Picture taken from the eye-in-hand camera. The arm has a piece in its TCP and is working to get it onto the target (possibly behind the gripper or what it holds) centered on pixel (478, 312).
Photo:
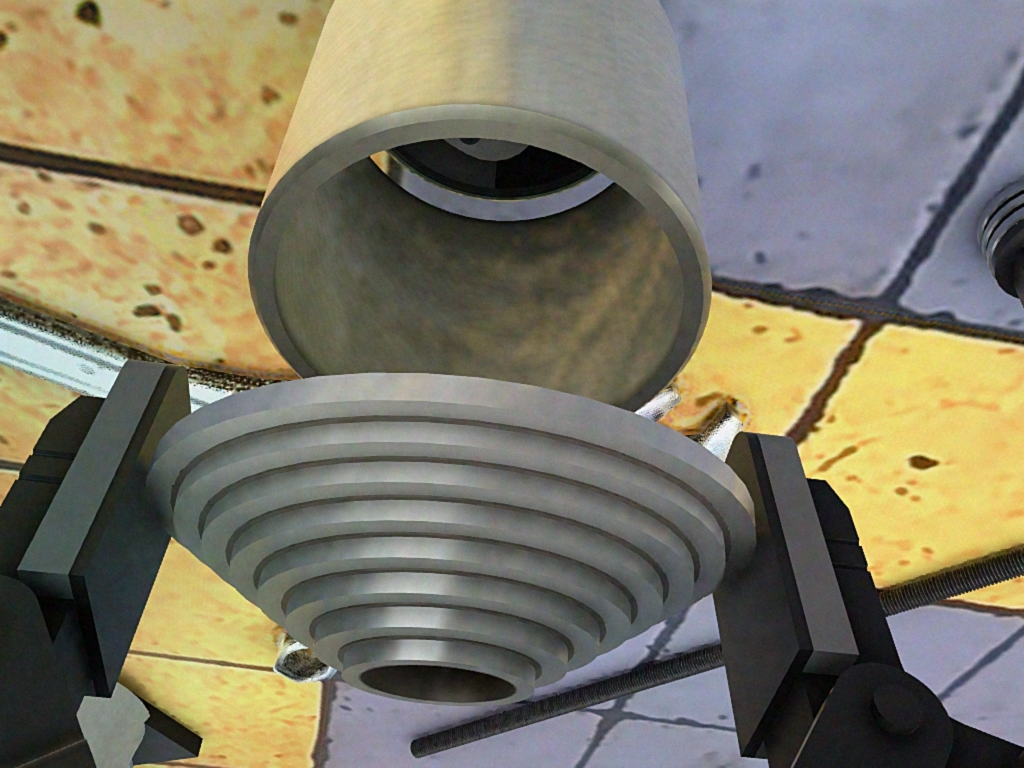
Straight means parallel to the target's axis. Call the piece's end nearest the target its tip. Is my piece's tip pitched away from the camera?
No.
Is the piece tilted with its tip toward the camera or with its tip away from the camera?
It's tilted 12° with its tip toward the camera.
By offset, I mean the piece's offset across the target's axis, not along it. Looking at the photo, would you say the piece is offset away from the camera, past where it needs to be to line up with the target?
Yes
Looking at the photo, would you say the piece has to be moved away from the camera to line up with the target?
No
